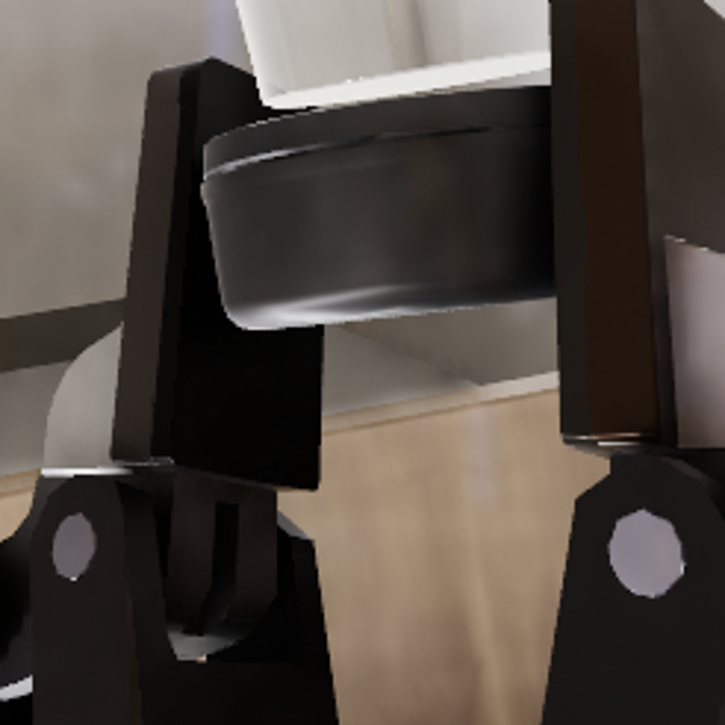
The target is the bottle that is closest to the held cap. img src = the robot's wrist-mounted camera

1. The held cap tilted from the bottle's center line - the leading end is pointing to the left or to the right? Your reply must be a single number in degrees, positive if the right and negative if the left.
2.1

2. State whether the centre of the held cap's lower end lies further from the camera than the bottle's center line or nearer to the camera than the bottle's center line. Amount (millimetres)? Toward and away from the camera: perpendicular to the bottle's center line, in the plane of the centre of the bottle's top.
Can't tell exactly from this view: probably between 4.0 mm nearer and 15.0 mm further. A closer look or another angle would help.

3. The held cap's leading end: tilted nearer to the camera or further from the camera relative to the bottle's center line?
further

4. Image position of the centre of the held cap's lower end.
[418, 123]

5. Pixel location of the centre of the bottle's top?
[430, 83]

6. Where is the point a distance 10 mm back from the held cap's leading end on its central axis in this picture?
[433, 235]

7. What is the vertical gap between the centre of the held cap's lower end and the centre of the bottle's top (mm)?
3.3

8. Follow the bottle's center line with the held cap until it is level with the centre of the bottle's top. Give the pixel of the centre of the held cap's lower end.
[412, 87]

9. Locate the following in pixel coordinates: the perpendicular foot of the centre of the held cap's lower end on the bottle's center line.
[437, 119]

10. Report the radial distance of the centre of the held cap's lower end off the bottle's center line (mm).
2.4

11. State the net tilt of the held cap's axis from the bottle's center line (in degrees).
5.2
